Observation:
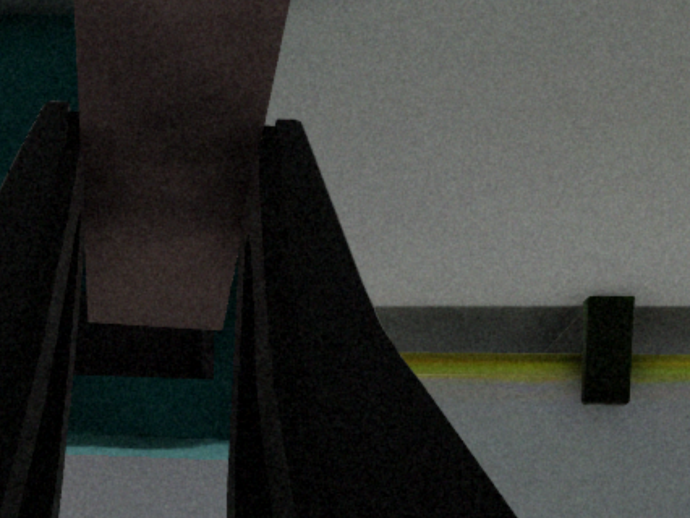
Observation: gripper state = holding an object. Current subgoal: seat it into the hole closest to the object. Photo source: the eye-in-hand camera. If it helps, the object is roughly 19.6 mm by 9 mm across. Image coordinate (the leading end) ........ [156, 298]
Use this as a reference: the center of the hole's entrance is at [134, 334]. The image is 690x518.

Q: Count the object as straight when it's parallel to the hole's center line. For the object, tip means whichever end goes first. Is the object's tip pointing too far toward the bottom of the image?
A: Yes
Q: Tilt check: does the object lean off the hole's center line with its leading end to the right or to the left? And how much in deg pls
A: 2.2° left
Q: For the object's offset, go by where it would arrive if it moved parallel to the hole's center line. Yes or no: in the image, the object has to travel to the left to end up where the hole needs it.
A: Yes
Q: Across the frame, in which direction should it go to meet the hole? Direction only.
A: left
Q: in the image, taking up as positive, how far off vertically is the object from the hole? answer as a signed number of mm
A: +2 mm
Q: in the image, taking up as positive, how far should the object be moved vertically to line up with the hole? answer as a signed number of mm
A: -2 mm
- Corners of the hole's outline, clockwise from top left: [64, 294], [207, 298], [206, 375], [60, 370]
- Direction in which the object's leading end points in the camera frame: [0.03, 0.48, 0.87]
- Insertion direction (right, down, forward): [0.07, 0.32, 0.94]
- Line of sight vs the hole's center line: 13.2°
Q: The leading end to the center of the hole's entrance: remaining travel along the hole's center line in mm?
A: Can't tell exactly when looking along the axis: about 7 to 26 mm. A side view would help.
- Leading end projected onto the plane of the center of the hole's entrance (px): [156, 321]
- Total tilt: 10.6°
